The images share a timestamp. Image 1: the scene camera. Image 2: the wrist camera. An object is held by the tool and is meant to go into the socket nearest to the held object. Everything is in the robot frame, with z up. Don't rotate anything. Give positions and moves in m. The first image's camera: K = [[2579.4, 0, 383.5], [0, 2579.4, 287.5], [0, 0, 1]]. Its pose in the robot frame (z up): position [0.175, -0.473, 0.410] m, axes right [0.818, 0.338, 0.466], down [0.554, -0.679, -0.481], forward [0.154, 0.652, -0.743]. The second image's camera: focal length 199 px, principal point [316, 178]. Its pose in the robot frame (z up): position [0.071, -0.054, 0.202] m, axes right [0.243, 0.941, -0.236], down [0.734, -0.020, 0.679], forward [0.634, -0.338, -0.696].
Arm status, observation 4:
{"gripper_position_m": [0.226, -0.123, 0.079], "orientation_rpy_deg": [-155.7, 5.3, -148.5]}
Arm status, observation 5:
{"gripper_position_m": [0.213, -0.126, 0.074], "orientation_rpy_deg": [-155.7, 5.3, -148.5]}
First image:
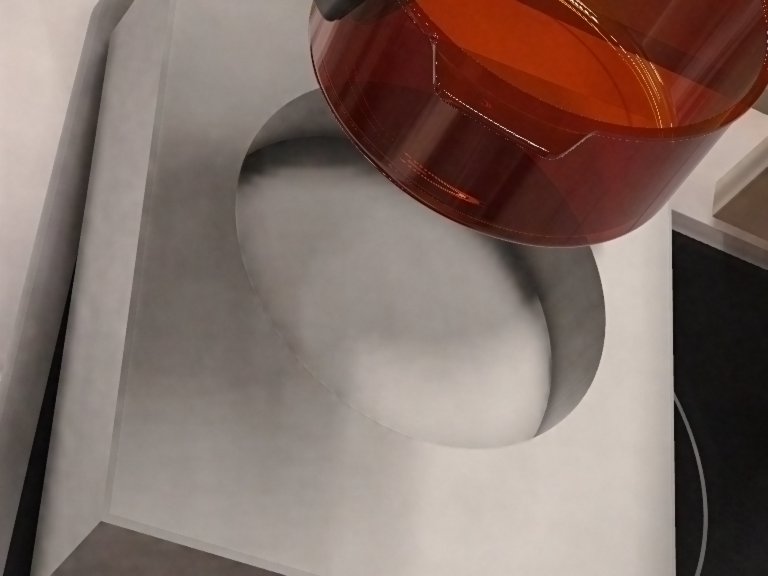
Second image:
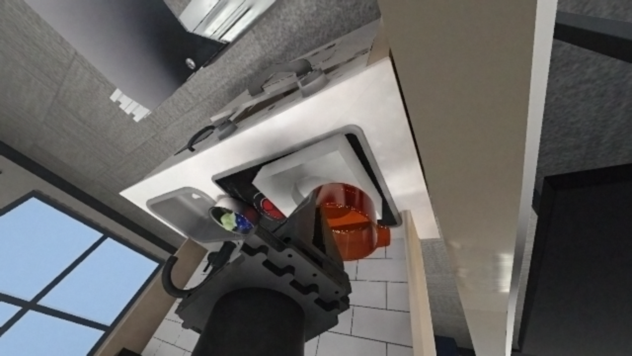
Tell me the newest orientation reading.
[-155.7, 5.3, -148.5]
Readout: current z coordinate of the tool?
0.074
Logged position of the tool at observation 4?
[0.226, -0.123, 0.079]
